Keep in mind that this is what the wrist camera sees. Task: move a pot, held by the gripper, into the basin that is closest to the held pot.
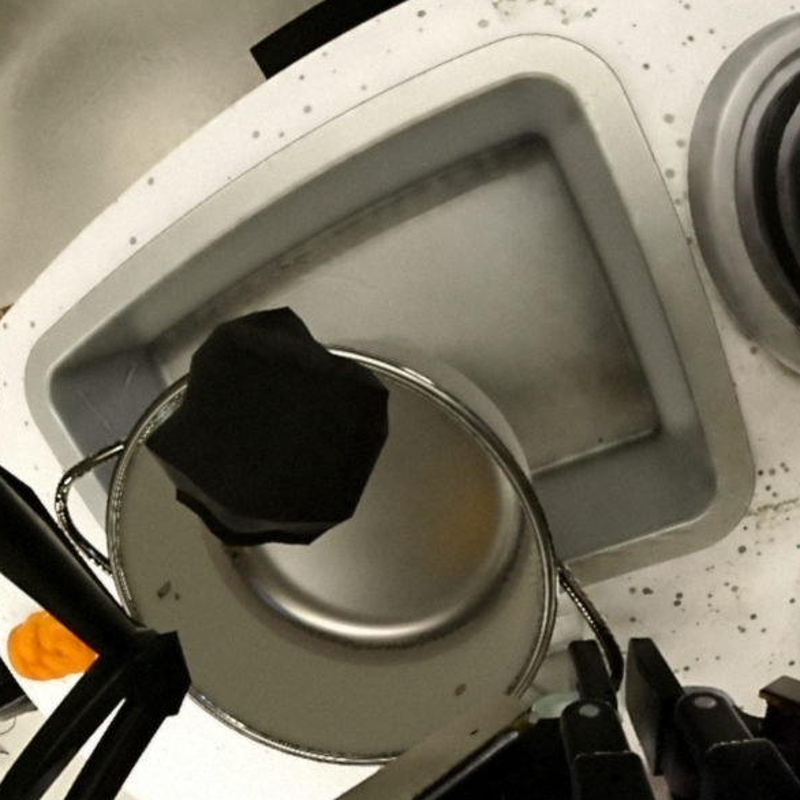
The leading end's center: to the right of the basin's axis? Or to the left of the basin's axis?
Right
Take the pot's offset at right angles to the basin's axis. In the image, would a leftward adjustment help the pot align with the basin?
Yes
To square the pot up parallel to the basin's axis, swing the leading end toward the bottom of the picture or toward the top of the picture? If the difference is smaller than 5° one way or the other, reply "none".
none
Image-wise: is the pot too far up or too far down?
Too far down
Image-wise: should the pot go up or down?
Up
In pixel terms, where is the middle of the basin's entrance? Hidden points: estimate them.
(341, 425)
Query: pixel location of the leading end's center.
(365, 504)
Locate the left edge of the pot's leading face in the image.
(232, 505)
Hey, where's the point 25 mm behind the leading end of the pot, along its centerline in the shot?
(345, 535)
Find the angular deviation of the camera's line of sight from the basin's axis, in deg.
26
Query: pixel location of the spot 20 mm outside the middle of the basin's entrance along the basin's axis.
(323, 446)
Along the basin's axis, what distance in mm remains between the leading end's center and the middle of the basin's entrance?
7.1 mm
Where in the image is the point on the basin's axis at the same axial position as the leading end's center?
(335, 432)
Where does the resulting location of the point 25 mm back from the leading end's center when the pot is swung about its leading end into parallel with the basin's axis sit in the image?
(345, 539)
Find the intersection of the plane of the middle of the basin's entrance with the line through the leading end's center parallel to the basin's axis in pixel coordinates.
(370, 495)
